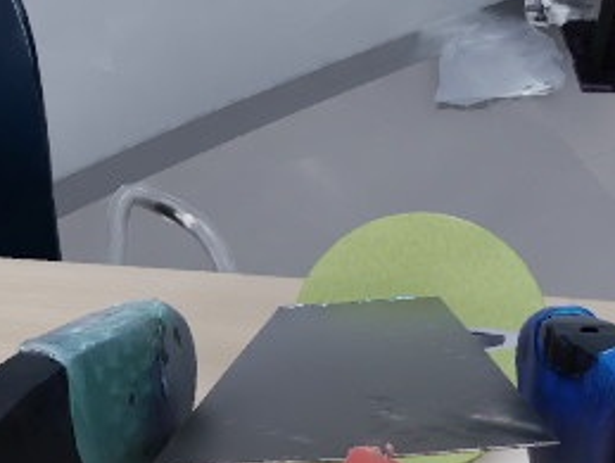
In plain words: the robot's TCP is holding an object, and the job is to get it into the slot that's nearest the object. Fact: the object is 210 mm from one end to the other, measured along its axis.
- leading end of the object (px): (358, 302)
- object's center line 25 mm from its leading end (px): (360, 312)
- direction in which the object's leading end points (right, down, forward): [-0.09, -0.10, 0.99]
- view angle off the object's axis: 6°
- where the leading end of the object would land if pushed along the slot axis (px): (358, 297)
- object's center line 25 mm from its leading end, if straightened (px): (358, 311)
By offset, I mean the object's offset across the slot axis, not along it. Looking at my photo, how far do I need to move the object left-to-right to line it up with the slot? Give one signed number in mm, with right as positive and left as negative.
+18.0 mm
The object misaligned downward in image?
No
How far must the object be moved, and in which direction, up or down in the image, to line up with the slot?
13.9 mm down
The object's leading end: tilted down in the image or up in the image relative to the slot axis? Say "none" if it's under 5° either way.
none
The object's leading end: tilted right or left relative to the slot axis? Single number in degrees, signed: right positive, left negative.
-1
